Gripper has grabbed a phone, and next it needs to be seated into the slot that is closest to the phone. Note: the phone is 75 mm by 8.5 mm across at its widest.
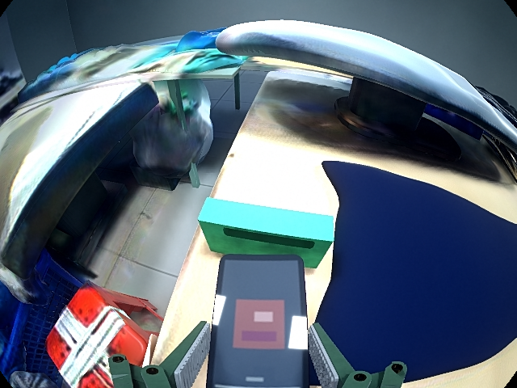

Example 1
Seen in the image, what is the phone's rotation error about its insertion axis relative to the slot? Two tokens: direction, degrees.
anticlockwise 2.7
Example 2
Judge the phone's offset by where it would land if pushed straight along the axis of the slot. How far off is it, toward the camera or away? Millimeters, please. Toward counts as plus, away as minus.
-16.4 mm
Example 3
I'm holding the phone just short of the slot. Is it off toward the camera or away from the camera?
It's off away from the camera.
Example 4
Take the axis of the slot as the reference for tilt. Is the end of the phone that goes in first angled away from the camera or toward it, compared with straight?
away
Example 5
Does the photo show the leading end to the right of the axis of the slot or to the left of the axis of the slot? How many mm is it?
3.1 mm left
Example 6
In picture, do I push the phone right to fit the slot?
Yes
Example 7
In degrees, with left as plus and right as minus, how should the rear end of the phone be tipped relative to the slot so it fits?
+8.7°
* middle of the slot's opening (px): (268, 238)
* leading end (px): (261, 255)
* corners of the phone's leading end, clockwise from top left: (224, 252), (298, 252), (297, 256), (226, 256)
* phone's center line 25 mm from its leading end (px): (260, 280)
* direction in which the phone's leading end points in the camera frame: [0.03, -0.72, 0.69]
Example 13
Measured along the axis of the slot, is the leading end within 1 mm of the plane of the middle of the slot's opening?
no
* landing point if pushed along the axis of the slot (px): (263, 246)
